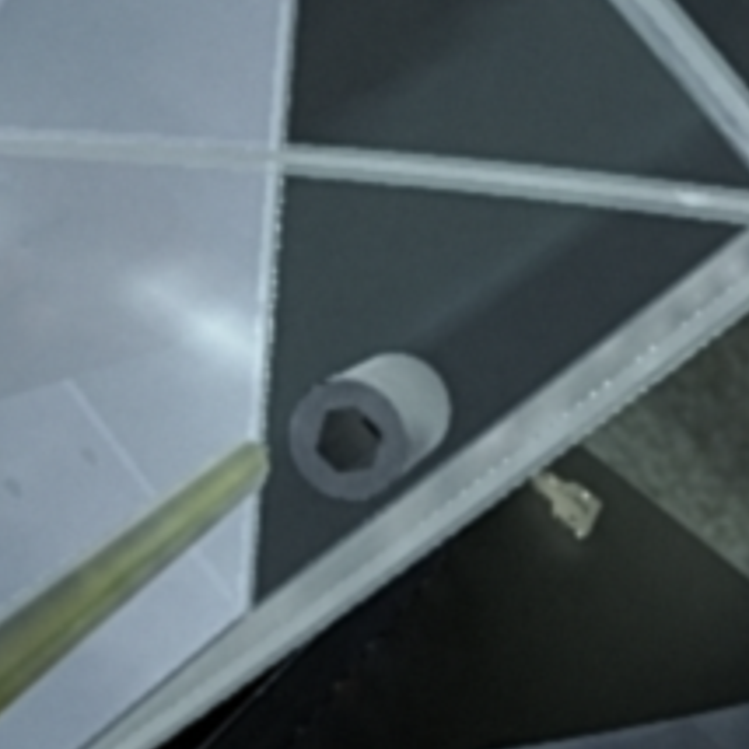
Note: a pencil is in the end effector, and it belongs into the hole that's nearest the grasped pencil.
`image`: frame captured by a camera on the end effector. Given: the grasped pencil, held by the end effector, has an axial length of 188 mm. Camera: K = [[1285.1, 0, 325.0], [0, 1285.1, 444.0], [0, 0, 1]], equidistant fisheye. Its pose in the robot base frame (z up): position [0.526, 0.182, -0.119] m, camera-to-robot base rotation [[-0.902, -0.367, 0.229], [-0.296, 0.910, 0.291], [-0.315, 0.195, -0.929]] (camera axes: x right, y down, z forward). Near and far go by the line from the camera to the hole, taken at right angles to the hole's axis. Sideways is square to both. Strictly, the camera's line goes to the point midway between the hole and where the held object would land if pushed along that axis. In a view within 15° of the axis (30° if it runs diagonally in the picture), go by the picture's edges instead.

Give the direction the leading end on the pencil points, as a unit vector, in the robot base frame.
[0.07, 0.00, -1.00]
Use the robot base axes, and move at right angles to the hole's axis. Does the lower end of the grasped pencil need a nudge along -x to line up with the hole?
yes
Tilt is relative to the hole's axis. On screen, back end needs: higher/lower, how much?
Higher, 3°
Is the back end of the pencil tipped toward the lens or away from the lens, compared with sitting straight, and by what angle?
Toward the lens, 3°
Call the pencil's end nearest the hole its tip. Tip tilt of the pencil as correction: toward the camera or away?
As correction, the tip should be tilted 3° toward the camera.
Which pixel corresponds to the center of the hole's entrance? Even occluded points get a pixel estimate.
(346, 440)
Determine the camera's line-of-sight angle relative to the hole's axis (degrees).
21
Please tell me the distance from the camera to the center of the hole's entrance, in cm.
23.7 cm
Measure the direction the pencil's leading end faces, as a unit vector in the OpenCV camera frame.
[0.25, -0.22, 0.94]
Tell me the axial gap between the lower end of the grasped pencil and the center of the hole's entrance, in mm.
33.0
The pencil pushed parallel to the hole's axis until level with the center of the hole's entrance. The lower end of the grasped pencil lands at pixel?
(330, 412)
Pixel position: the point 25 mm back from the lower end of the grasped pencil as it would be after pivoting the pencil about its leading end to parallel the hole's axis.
(204, 482)
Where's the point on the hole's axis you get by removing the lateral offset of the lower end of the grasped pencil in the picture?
(285, 479)
